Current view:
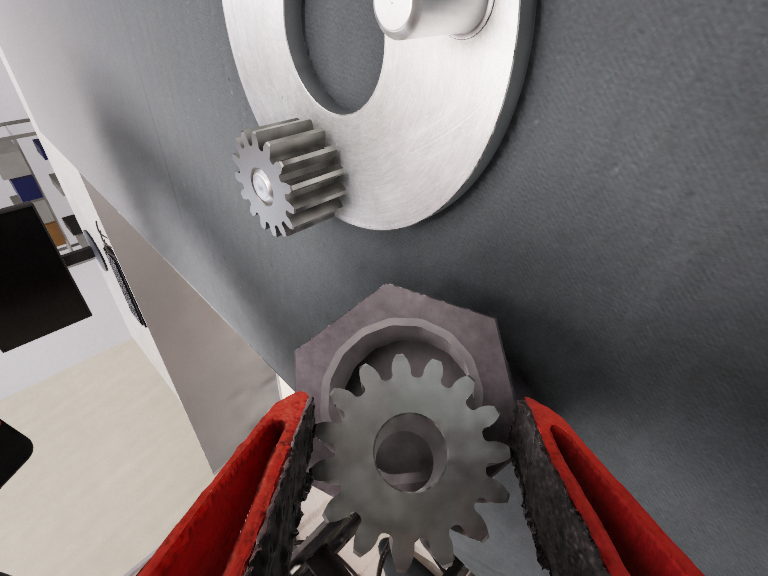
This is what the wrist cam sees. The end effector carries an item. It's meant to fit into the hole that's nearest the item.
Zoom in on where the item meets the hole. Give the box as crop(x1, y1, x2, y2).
crop(200, 196, 580, 576)
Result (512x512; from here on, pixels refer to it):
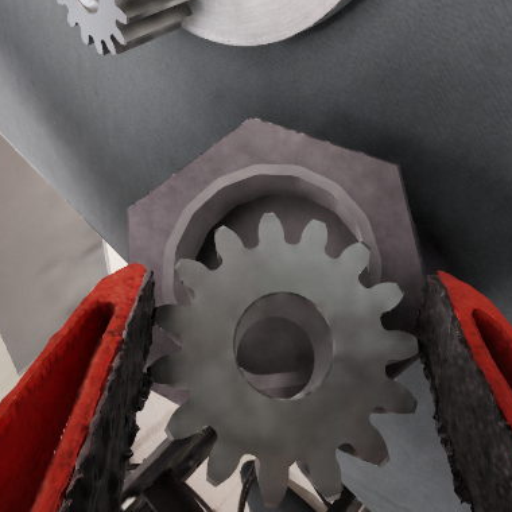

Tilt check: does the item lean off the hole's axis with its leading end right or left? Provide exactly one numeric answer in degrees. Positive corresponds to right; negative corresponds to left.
-11.6

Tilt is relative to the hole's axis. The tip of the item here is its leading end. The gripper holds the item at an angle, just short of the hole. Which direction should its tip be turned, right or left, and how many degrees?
Right, 11.6 degrees

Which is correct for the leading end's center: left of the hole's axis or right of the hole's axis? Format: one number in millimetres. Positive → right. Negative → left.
3

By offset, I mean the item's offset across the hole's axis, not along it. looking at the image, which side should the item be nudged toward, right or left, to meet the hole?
left

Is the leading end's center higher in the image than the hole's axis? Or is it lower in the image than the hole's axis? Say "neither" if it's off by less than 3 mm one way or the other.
Lower

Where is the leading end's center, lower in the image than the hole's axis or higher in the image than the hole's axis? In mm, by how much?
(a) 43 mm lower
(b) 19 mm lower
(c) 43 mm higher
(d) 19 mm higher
b

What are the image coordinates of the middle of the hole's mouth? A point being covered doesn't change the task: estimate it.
[267, 266]

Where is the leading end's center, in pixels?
[275, 357]

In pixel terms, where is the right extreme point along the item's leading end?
[384, 358]

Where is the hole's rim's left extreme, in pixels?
[172, 270]

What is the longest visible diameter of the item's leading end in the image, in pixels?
236 px

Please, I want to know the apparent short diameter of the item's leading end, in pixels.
216 px

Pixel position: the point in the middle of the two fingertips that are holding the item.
[283, 298]

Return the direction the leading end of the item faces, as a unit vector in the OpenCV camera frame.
[-0.01, 0.45, 0.89]

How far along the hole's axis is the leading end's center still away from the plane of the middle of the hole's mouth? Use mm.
Unclear from nearly end-on: about 0 to 13 mm. A look from the side would help.

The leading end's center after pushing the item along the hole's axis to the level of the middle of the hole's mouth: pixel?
[281, 360]
